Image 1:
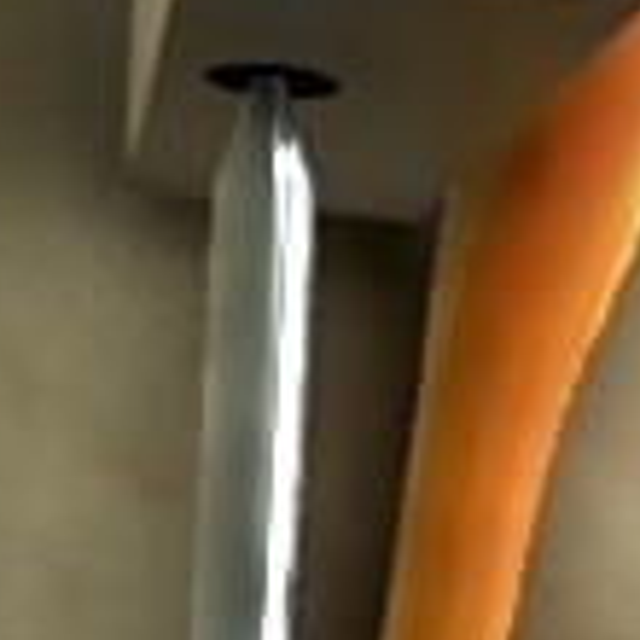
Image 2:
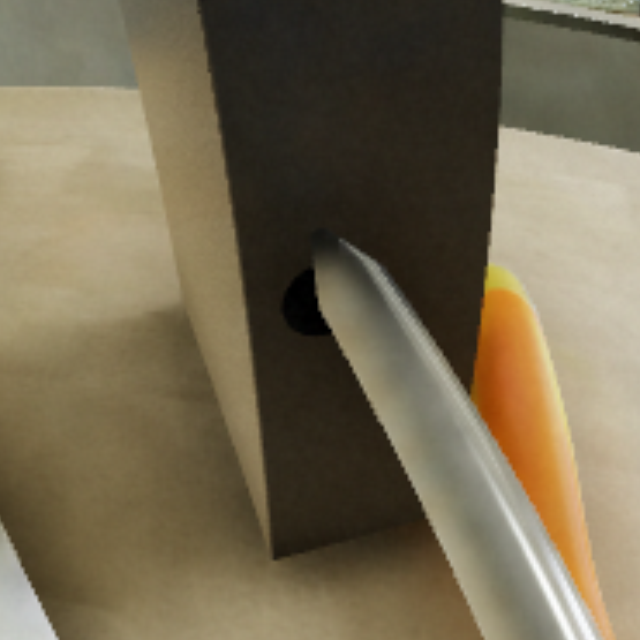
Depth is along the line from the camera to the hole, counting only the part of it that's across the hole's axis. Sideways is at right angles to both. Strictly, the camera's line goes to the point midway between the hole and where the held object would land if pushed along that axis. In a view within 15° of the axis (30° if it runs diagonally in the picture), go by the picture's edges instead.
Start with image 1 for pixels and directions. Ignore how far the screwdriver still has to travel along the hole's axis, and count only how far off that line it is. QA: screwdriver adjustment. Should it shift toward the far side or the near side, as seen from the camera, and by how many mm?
Far side, 10 mm
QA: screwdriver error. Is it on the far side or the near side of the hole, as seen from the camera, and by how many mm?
Near side, 10 mm
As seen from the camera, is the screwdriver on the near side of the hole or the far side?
near
